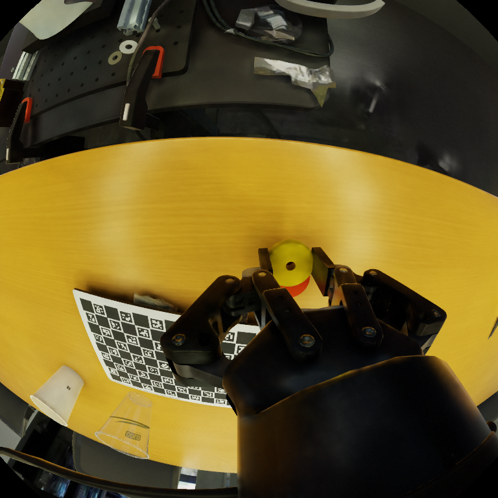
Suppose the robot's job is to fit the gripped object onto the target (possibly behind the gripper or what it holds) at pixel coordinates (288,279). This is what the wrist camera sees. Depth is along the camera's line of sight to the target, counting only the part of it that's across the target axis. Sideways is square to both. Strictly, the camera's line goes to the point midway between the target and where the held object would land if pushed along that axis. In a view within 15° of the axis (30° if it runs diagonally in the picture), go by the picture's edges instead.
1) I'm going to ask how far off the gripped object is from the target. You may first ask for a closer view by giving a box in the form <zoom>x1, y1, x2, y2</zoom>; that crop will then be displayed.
<zoom>220, 180, 370, 330</zoom>
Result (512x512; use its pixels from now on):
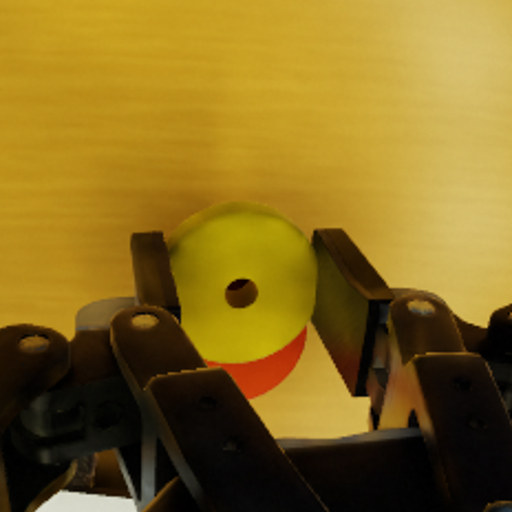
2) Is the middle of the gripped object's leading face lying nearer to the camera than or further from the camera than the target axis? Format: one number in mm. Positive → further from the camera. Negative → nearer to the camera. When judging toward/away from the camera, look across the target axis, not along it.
-18.2
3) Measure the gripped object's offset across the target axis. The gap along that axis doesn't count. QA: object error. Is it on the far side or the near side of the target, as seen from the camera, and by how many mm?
Near side, 18.2 mm
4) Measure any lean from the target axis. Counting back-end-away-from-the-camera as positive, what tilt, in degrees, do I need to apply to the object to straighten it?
-3.7 degrees
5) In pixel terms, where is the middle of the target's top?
(234, 340)
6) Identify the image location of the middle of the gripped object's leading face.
(234, 275)
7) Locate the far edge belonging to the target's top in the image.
(255, 400)
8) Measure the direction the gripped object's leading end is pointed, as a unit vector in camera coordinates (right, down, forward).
[-0.02, -0.39, 0.92]
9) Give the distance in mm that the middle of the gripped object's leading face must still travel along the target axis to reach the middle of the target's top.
3.7 mm
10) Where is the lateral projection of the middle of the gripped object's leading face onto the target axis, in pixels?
(236, 347)
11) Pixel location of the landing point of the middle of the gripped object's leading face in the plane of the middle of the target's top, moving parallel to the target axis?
(231, 269)
